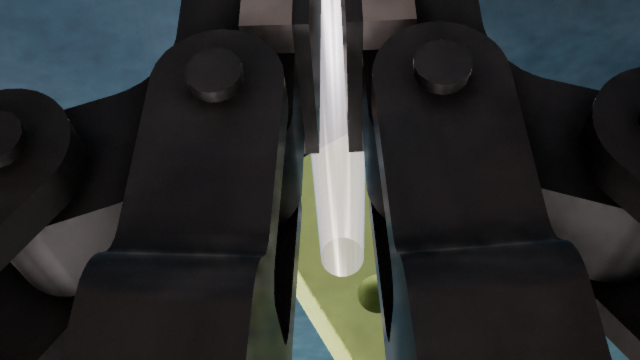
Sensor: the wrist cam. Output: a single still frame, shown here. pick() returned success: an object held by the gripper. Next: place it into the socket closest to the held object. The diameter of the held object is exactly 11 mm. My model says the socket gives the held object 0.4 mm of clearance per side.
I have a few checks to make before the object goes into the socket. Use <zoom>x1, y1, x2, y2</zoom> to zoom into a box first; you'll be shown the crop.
<zoom>190, 130, 420, 360</zoom>
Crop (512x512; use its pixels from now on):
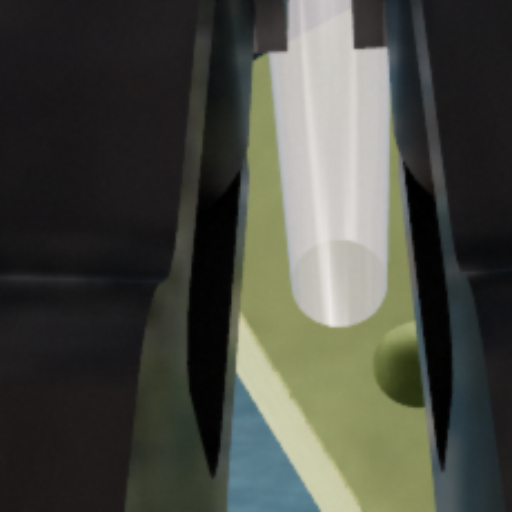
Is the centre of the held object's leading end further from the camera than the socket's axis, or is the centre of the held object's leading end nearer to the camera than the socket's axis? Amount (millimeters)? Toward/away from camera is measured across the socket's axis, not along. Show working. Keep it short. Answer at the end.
Leading end at (339, 282), socket at (419, 364)
Gap along the axis ≈ 26.7 mm
Pushed straight in, it lands at (354, 373)
Its miss has a component of 1.6 px nearer to the camera
Scale that way ≈ 7.24 px/mm
Offset = 1.6 / 7.24 = 0.2 mm
Answer: Nearer, 0.2 mm
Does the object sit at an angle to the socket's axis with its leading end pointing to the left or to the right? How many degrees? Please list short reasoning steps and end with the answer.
Leading end at (339, 282)
50 mm back along its center line: (329, 41)
If it were straight, that would be at (298, 39)
The difference has a component of 30.9 px to the right
At about 11.11 px/mm, that's 30.9 / 11.11 = 2.8 mm
Its rear end leans asin(2.8 / 50) = 3° that way, so its leading end points to the left
Answer: Left, 3°
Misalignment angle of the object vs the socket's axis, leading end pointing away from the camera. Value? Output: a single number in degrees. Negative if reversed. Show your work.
Leading end at (339, 282)
50 mm back along its center line: (329, 41)
If it were straight, that would be at (298, 39)
The difference has a component of 5.4 px nearer to the camera
At about 9.16 px/mm, that's 5.4 / 9.16 = 0.6 mm
Its rear end leans asin(0.6 / 50) = 1° that way, so its leading end points further from the camera
Answer: 1
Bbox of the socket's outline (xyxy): [373, 321, 465, 407]
